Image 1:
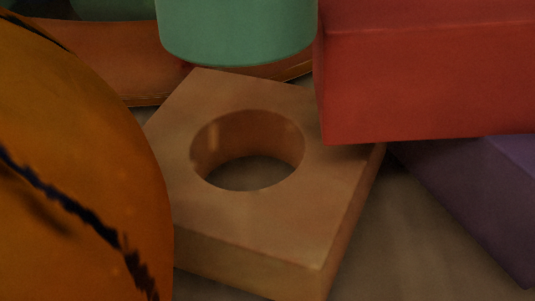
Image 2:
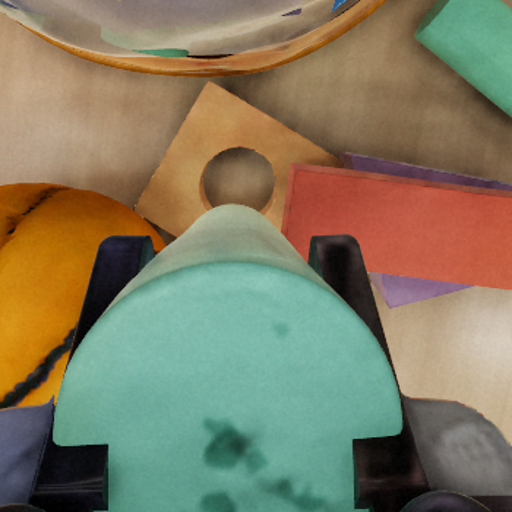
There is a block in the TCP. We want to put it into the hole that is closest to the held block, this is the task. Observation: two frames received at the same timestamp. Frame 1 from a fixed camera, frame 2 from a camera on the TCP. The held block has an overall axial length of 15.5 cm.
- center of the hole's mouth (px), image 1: x=248, y=147
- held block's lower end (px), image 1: x=238, y=34
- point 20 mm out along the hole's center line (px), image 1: x=243, y=97
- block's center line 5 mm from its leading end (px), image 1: x=237, y=14
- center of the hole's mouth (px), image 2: x=238, y=187
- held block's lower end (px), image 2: x=232, y=251
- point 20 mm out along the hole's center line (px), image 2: x=237, y=192
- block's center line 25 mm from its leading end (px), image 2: x=232, y=259
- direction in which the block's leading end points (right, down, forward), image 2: [-0.04, -0.01, 1.00]
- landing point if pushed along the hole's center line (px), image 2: x=237, y=225
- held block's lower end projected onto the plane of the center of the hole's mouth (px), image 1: x=253, y=188
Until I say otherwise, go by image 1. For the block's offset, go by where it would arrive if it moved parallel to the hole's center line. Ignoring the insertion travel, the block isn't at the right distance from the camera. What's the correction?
Move it farther from the camera.
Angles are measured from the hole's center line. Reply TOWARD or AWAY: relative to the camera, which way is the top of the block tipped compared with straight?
AWAY
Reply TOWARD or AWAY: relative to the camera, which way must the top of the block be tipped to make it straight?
TOWARD
